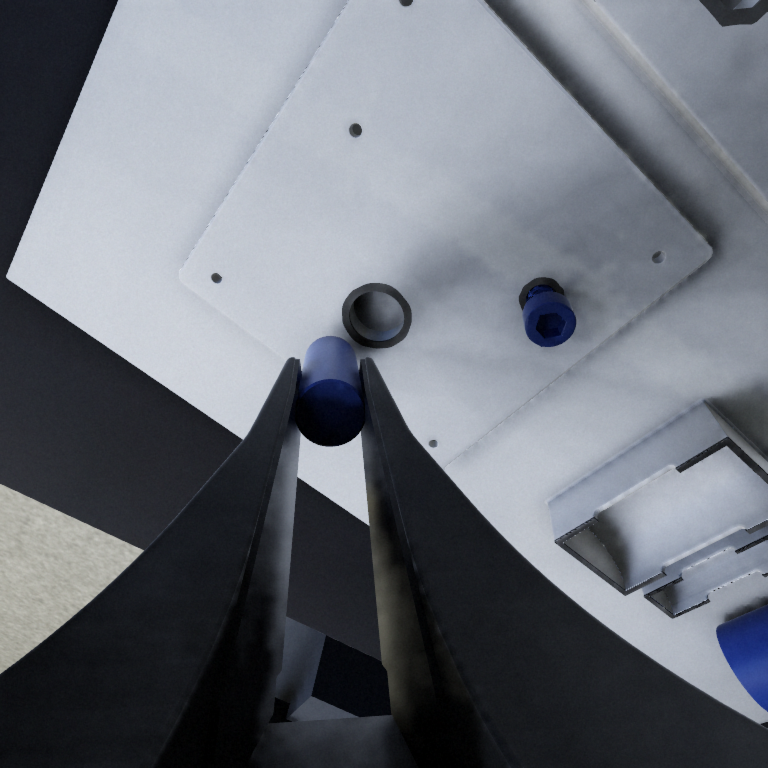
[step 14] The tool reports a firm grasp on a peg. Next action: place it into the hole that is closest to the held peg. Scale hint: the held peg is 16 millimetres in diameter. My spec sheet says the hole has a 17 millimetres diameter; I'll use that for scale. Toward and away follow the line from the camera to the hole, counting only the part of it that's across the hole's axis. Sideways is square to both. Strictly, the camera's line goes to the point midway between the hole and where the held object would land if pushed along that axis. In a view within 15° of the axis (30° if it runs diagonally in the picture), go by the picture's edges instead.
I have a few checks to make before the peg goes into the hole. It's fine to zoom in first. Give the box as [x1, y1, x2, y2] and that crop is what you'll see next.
[170, 190, 470, 490]
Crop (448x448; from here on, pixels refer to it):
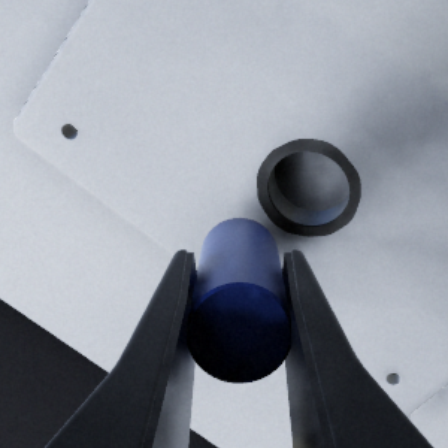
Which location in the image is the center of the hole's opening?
(308,190)
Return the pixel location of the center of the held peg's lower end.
(239,255)
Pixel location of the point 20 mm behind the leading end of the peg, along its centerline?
(239,281)
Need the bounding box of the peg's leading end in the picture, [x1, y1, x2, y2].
[201, 217, 278, 291]
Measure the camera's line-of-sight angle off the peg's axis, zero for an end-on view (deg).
14°
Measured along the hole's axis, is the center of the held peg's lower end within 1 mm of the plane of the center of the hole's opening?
no
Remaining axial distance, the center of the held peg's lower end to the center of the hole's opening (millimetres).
7.6 mm
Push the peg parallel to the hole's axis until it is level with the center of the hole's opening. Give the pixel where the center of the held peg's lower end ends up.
(247,238)
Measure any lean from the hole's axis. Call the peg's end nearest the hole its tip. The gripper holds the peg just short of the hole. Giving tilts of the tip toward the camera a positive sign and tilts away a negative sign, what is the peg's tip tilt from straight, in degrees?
-19°
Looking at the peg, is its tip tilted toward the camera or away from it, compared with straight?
away
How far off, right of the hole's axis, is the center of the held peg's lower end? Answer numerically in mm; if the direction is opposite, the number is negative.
-8.2
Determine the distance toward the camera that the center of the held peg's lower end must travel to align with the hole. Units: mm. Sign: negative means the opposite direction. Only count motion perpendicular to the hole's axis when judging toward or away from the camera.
16.1
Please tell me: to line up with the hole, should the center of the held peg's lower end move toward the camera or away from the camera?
toward
